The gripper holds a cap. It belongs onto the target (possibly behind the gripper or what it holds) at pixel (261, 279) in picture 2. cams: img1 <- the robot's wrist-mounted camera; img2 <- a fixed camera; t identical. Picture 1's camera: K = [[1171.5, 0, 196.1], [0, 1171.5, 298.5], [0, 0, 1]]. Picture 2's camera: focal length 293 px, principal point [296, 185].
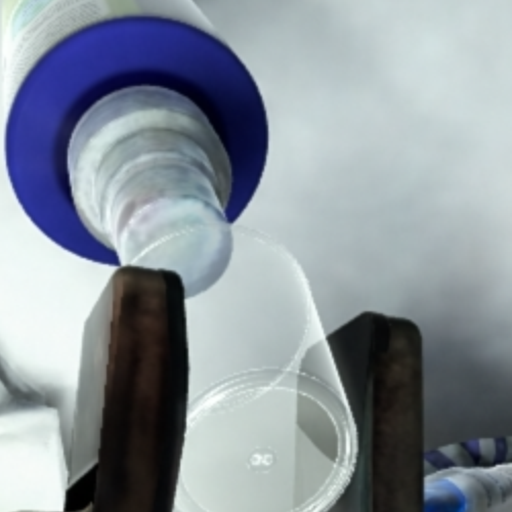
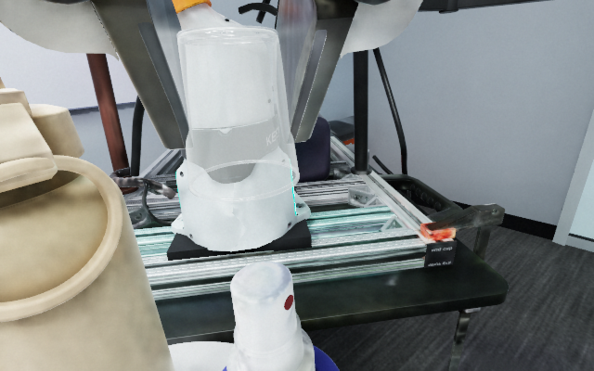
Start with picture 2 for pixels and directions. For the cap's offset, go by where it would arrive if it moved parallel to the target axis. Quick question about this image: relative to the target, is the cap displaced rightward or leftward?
It's displaced leftward.

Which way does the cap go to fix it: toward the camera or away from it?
Toward the camera, 2.1 mm.

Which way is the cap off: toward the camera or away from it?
Away from the camera, 2.1 mm.
